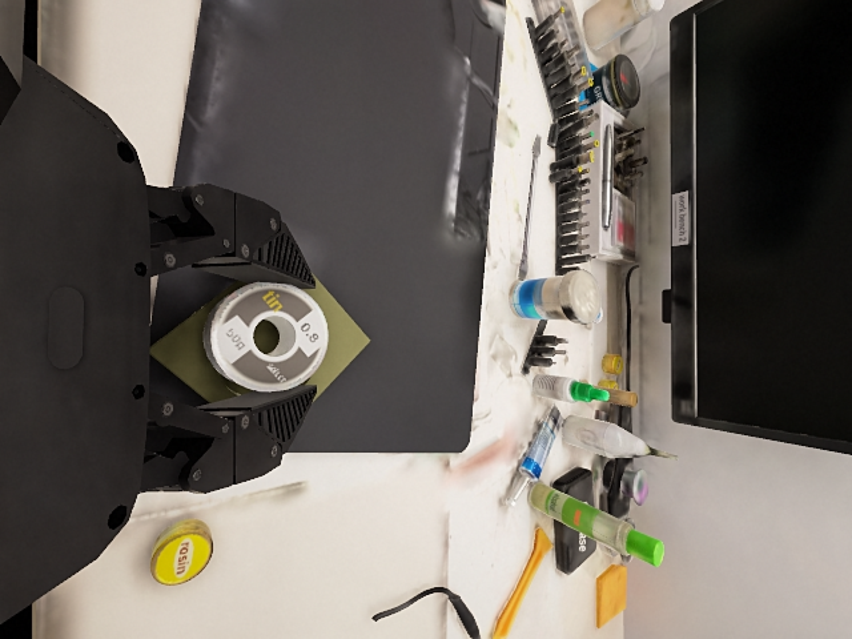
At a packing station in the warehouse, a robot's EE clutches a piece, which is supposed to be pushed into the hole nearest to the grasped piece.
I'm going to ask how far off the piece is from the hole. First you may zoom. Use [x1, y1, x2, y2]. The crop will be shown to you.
[140, 230, 410, 500]
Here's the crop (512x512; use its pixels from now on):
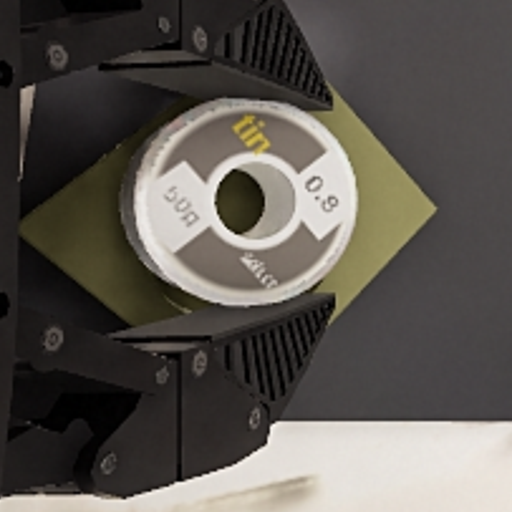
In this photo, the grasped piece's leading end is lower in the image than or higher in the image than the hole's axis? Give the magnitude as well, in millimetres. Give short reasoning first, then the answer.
Leading end at (229, 202), hole at (246, 234)
Gap along the axis ≈ 3.9 mm
Pushed straight in, it lands at (226, 201)
Its miss has a component of 33.4 px up in the image
Scale that way ≈ 3.2 px/mm
Offset = 33.4 / 3.2 = 10.4 mm
So: higher, 10.4 mm
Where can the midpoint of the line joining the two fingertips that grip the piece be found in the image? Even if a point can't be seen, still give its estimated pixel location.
(295, 202)
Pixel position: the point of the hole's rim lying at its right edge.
(338, 230)
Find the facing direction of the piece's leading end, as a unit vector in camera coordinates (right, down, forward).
[-0.62, 0.03, 0.79]
